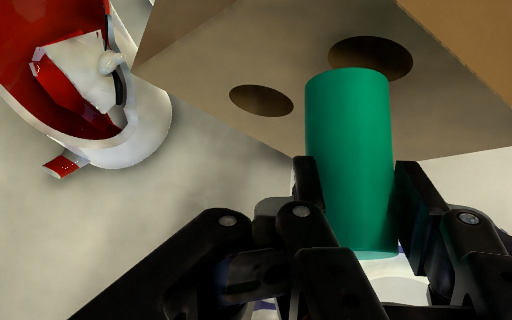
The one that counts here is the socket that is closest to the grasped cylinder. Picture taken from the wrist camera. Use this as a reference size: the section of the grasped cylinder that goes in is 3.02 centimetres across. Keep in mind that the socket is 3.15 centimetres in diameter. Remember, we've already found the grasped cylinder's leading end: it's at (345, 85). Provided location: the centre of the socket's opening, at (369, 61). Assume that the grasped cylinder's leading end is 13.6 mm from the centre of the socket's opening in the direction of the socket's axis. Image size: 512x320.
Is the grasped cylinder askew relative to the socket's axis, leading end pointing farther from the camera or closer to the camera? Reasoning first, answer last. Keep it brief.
If it were straight, the grasped cylinder would be seen about 60° from end-on
It's seen about 65° from end-on
Its rear end leans 65 - 60 = 5° farther from the camera, so its leading end points closer to the camera
Final answer: closer

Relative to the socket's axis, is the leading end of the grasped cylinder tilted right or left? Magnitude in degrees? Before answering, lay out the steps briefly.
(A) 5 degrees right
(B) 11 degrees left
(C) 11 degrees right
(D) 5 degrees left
Leading end at (345, 85)
50 mm back along its center line: (351, 222)
If it were straight, that would be at (322, 216)
The difference has a component of 29.4 px right
At about 3.06 px/mm, that's 29.4 / 3.06 = 9.6 mm
Its rear end leans asin(9.6 / 50) = 11° that way, so its leading end points left
Final answer: B

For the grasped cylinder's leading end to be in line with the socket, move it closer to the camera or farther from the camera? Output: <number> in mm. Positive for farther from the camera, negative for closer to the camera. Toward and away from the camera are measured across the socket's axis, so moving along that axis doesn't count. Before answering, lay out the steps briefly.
Leading end at (345, 85), socket at (369, 61)
Gap along the axis ≈ 13.6 mm
Pushed straight in, it lands at (351, 54)
Its miss has a component of 4.6 px closer to the camera
Scale that way ≈ 1.51 px/mm
Offset = 4.6 / 1.51 = 3.0 mm
Final answer: +3.0

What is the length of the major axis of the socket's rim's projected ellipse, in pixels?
86 px

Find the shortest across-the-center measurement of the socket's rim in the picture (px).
47 px

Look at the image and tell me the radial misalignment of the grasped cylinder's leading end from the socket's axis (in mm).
7.7 mm
